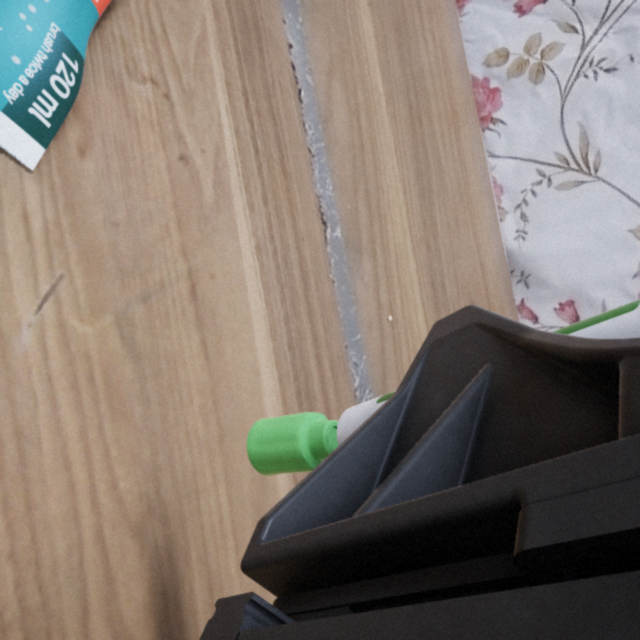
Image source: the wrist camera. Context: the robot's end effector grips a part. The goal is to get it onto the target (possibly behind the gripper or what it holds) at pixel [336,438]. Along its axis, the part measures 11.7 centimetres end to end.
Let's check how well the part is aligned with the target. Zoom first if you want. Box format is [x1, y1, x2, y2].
[250, 370, 430, 550]
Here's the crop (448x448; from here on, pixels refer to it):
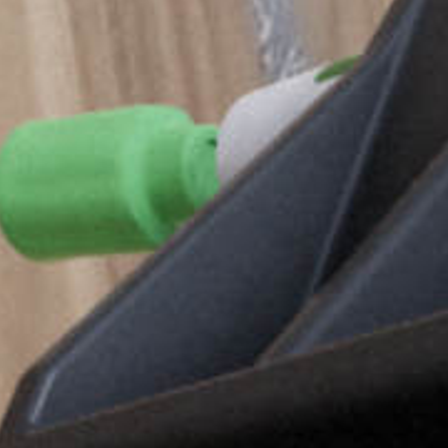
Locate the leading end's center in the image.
(277,171)
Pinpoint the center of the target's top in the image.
(214,170)
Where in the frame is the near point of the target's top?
(185,174)
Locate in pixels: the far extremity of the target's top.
(243,167)
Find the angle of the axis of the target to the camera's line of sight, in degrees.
52 degrees
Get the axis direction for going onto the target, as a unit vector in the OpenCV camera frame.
[-0.77, 0.20, 0.61]
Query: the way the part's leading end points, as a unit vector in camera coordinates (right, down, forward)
[-0.60, 0.33, 0.73]
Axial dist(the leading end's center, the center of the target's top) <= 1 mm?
no
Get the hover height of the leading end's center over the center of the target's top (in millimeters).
15 mm
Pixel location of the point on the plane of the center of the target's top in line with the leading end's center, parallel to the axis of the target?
(169,184)
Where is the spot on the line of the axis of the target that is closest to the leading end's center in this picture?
(320,158)
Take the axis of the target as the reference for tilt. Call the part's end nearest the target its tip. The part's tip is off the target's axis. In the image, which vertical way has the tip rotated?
Down
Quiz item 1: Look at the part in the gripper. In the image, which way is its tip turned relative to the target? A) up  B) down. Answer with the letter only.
B
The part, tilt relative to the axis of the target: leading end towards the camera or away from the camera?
away
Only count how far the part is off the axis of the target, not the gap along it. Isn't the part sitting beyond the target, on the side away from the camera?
No
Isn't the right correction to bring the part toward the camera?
No
